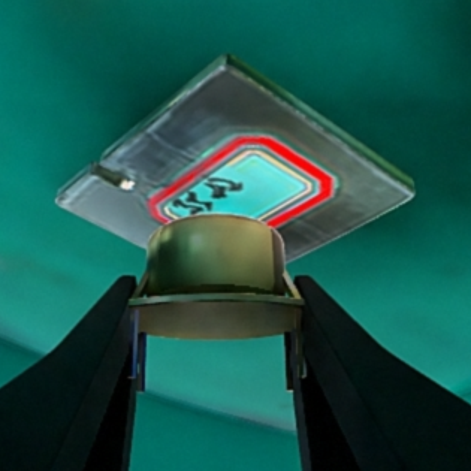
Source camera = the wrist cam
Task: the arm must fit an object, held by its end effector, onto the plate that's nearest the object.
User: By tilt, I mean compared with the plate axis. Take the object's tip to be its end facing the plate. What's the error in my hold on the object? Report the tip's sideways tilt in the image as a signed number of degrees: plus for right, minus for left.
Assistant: -7°
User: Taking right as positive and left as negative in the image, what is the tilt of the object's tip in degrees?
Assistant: -7°
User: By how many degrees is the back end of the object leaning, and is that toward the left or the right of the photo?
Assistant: 7°, toward the right.
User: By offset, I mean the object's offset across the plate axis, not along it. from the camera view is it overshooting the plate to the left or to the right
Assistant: to the left
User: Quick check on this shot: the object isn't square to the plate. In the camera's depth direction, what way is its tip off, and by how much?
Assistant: Toward the camera, 8°
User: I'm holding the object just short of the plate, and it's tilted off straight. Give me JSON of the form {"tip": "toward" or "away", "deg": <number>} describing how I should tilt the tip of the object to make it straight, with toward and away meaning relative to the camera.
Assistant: {"tip": "away", "deg": 8}
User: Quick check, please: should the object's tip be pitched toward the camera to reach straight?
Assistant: No
